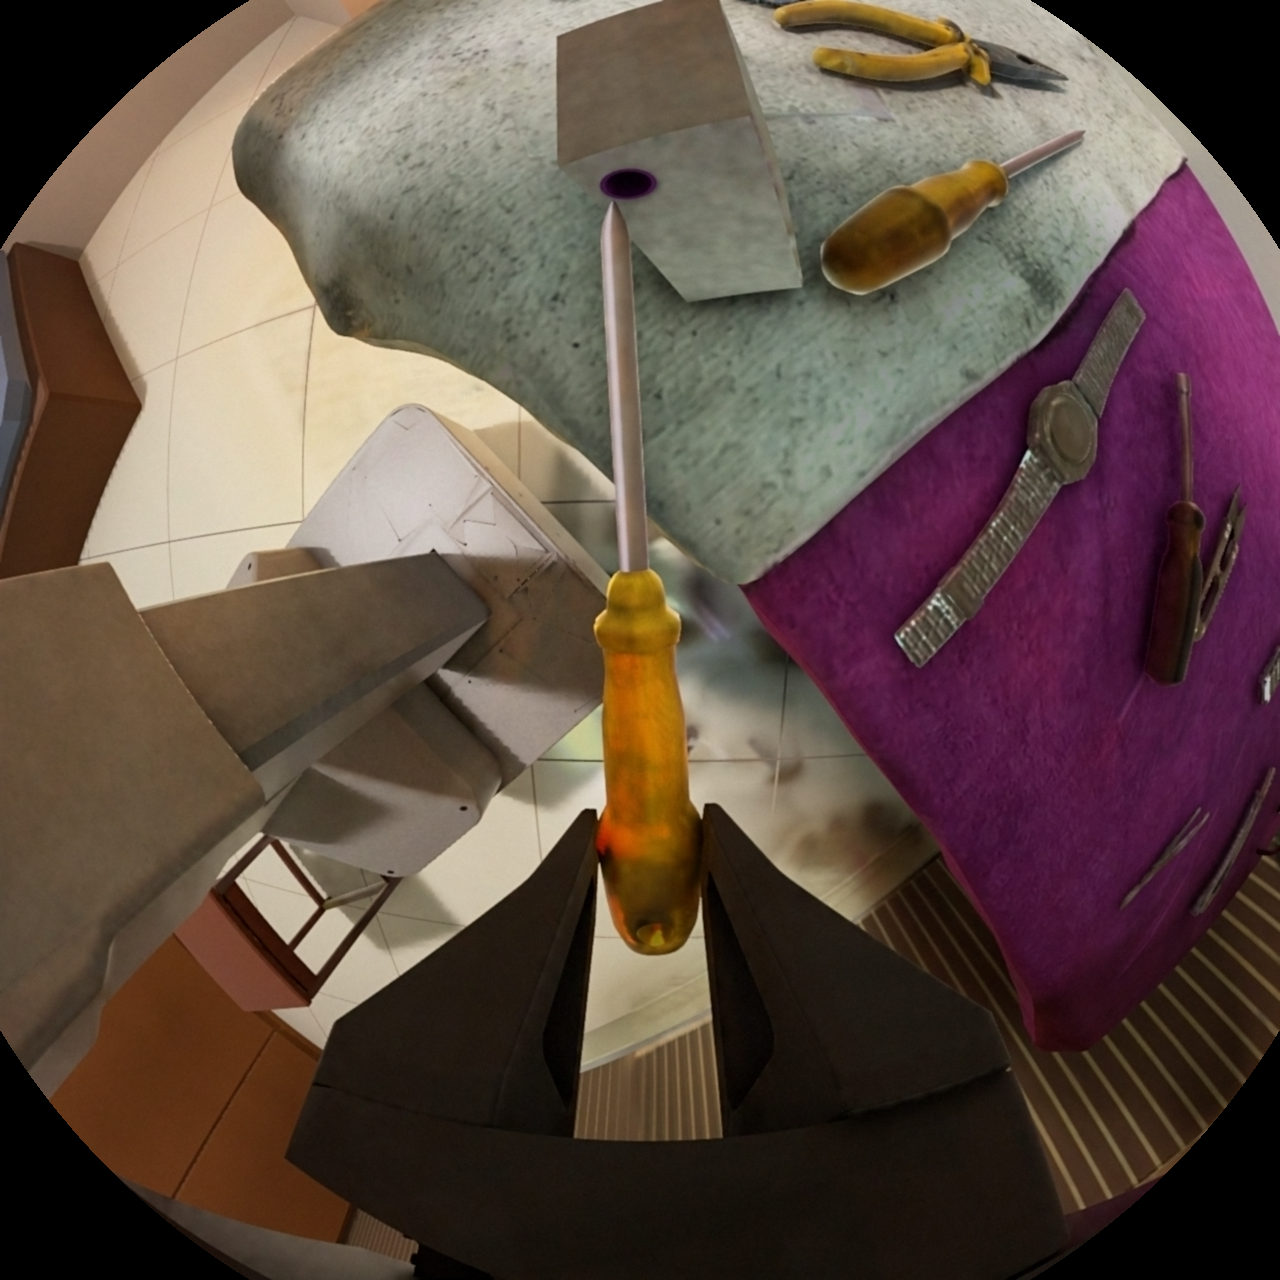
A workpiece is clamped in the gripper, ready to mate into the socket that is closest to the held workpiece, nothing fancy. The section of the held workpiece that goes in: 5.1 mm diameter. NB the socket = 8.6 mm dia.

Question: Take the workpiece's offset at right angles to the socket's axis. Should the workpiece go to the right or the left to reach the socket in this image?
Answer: The right
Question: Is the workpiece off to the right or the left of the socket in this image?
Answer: The left
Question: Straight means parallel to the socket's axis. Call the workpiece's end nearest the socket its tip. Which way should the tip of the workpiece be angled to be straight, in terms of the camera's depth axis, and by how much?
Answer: Away from the camera, 4°
